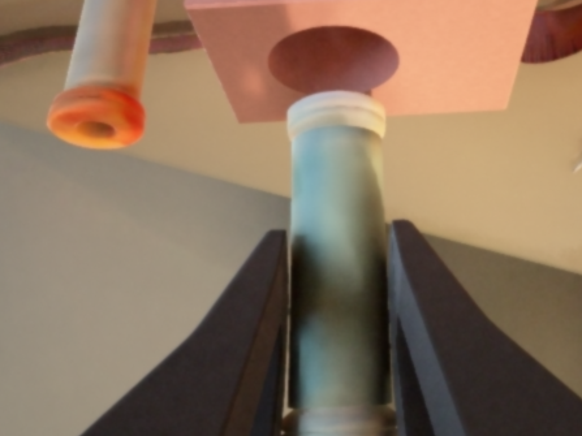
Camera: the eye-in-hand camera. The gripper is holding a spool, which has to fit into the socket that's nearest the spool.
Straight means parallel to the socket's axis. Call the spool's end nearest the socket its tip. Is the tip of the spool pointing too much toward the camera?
Yes
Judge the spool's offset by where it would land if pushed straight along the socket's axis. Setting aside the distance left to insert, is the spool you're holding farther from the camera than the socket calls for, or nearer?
Farther
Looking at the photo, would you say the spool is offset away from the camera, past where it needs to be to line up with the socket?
Yes
